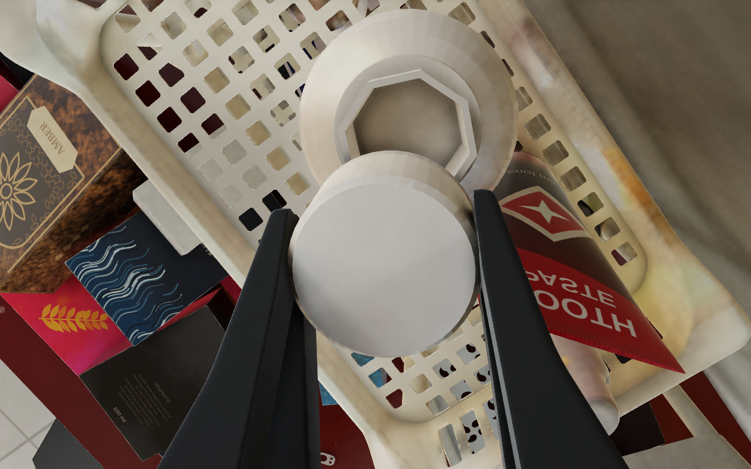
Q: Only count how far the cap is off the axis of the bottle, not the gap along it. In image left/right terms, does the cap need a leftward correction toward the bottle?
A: No
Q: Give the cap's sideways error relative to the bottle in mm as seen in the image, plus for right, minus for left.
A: -3 mm
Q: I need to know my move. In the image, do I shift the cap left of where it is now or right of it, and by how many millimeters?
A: Right of it, 3 mm
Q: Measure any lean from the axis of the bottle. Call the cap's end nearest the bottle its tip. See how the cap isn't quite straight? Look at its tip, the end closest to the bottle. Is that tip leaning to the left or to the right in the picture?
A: Right
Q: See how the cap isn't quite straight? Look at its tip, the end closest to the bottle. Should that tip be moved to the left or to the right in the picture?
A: Left
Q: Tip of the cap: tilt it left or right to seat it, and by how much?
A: Left by 2°
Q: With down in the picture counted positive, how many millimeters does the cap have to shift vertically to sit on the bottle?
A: -18 mm
